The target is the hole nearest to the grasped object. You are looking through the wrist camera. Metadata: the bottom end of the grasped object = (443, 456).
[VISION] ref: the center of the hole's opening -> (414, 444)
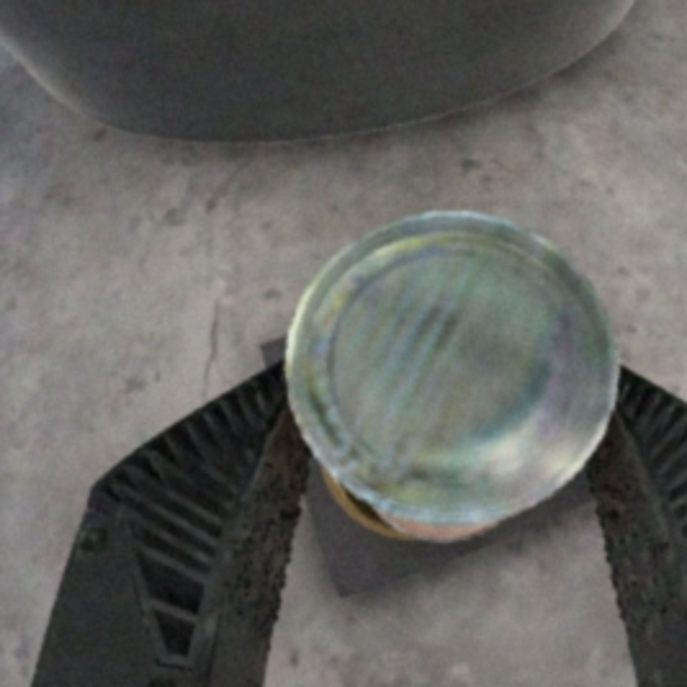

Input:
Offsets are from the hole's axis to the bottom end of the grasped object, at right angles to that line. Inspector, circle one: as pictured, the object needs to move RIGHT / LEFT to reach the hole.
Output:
Left
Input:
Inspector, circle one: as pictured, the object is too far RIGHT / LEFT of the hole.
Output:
Right
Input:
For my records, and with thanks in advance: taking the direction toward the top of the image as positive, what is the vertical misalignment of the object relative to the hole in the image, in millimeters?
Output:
-4 mm
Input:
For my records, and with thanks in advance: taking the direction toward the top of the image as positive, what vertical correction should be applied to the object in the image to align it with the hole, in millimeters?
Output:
+4 mm
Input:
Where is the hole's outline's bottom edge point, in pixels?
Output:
(413, 531)
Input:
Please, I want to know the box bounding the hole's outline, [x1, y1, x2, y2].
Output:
[328, 362, 501, 530]
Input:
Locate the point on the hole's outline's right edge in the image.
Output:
(501, 444)
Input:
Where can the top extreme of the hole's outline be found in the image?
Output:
(415, 362)
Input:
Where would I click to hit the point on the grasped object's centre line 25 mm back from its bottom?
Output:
(444, 438)
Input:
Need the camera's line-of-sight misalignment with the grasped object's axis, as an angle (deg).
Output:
10 degrees
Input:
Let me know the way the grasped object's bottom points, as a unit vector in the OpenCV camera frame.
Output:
[-0.02, 0.45, 0.89]
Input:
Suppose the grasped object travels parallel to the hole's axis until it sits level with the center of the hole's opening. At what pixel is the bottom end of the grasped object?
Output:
(443, 456)
